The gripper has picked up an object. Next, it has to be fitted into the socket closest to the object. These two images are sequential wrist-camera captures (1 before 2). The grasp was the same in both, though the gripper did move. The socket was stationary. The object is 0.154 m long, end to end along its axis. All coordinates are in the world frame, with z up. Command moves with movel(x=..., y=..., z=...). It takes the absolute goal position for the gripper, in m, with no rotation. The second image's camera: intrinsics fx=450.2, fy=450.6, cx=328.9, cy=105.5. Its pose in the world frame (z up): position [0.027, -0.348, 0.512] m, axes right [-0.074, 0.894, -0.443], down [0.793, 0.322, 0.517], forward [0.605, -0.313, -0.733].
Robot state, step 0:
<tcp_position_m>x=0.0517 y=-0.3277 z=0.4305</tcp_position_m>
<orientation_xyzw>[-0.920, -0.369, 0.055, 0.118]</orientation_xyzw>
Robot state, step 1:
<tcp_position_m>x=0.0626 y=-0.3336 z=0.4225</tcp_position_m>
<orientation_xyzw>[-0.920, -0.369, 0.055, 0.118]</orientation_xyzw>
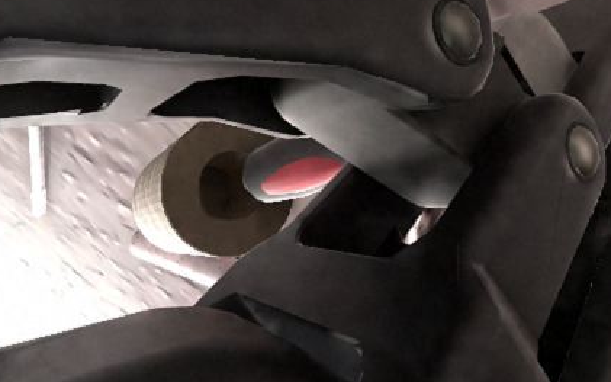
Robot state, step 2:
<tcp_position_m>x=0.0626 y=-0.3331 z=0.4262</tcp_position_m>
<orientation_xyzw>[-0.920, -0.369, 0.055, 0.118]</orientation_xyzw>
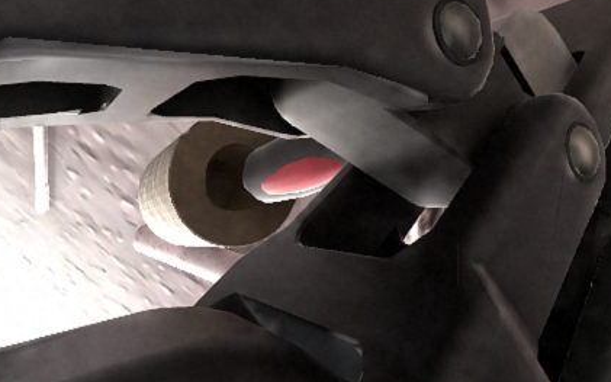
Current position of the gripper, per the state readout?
x=0.0626 y=-0.3331 z=0.4262
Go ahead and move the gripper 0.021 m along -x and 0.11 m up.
movel(x=0.0416, y=-0.3331, z=0.5362)
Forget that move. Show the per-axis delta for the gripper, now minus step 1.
x=0.0000 y=0.0005 z=0.0037
